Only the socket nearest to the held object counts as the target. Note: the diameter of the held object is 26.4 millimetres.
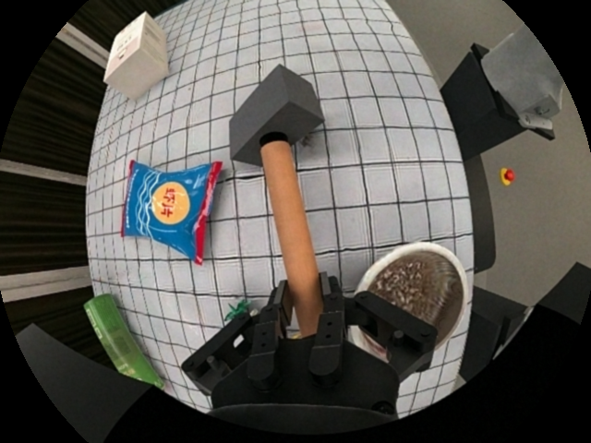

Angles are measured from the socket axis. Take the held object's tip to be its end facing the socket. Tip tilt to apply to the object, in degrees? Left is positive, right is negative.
-2°
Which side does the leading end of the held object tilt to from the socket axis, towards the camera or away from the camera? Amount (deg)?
Towards, 9°
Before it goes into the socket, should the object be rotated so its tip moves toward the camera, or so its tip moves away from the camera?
It should be rotated so its tip moves away from the camera.
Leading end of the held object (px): (275, 147)
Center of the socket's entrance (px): (273, 140)
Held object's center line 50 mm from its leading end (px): (286, 200)
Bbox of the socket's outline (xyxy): [259, 131, 288, 149]
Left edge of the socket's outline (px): (259, 143)
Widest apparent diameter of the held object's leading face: 29 px
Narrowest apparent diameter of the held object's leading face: 13 px
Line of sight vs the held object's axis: 63°
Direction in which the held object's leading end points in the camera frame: [-0.22, -0.97, 0.10]
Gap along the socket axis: 0.0099 m
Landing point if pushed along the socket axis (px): (273, 139)
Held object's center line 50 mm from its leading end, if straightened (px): (283, 198)
